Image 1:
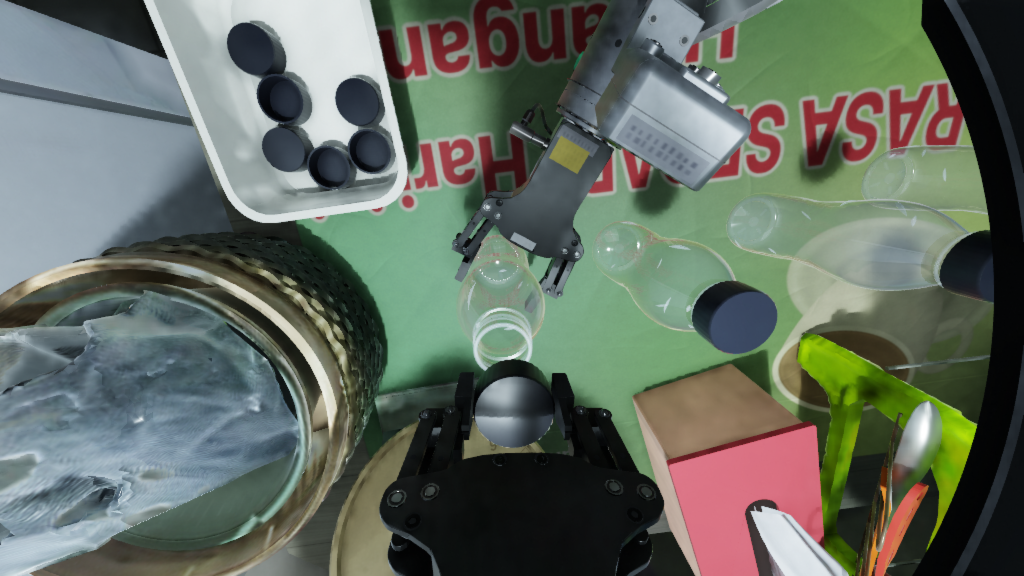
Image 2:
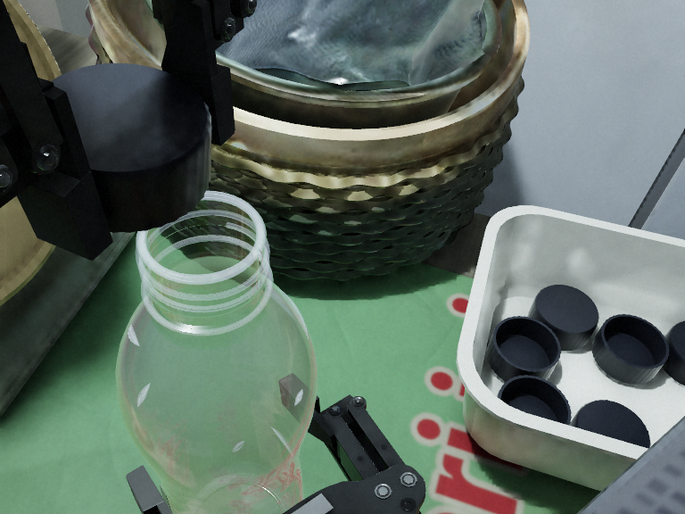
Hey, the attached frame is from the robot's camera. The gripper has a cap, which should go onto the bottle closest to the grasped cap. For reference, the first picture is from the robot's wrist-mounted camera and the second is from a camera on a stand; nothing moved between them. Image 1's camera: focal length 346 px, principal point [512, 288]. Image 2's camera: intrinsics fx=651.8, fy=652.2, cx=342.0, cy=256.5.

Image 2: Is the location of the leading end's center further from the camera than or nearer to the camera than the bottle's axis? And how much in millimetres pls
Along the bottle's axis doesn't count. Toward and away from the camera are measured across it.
further, 8.0 mm
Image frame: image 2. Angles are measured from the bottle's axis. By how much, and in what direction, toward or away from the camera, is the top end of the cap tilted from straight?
4° toward the camera
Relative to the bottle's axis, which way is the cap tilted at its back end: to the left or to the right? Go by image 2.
right
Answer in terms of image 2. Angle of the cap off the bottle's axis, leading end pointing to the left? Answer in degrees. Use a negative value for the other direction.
5
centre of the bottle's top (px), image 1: [503, 350]
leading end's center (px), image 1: [512, 394]
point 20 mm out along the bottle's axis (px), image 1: [504, 370]
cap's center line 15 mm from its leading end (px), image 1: [514, 409]
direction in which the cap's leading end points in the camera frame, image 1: [-0.05, -0.21, 0.98]
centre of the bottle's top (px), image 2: [201, 231]
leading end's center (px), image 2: [126, 171]
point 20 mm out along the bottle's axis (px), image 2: [194, 173]
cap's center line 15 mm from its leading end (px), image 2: [121, 123]
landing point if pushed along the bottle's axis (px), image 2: [137, 220]
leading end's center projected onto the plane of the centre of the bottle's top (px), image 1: [511, 376]
